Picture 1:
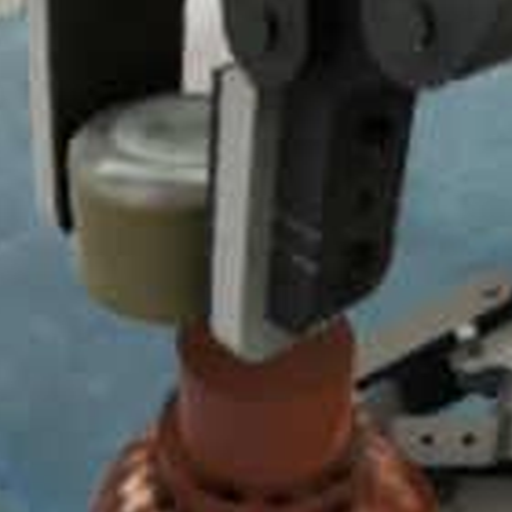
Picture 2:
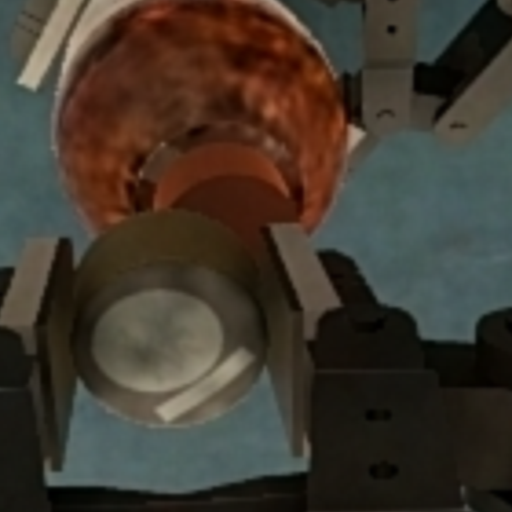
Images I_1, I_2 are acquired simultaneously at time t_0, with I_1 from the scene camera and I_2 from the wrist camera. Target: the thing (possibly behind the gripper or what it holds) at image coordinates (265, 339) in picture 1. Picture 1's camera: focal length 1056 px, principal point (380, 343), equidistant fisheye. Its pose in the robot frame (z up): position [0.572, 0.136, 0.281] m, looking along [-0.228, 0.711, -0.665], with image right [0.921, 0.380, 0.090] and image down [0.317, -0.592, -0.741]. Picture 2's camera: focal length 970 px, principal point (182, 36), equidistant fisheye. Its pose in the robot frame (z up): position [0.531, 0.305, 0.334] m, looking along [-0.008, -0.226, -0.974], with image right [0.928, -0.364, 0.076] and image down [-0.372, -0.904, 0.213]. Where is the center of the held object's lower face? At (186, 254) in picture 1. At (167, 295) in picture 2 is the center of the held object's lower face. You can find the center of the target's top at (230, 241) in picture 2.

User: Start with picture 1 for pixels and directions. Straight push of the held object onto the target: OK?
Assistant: No. Move the held object 10.9 mm to the right and 6.0 mm toward the viewer. Then guide it straight on.
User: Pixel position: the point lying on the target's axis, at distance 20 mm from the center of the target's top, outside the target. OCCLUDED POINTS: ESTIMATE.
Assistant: (269, 221)
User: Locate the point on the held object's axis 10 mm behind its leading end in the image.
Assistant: (183, 192)
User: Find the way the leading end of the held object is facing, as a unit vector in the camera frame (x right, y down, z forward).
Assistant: [-0.07, 0.76, 0.65]
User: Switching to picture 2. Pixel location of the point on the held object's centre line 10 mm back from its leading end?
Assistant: (169, 324)
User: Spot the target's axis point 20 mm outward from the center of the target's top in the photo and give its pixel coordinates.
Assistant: (246, 295)
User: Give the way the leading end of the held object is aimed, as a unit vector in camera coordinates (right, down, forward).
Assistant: [-0.05, -0.21, 0.98]
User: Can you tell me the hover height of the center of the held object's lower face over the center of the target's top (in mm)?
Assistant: 10.2
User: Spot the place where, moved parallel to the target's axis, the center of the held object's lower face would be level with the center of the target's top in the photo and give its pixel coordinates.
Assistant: (163, 267)
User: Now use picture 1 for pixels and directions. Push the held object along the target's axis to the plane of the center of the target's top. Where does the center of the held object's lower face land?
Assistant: (188, 311)
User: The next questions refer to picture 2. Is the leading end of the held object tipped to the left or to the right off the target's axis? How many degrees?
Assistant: 2° right
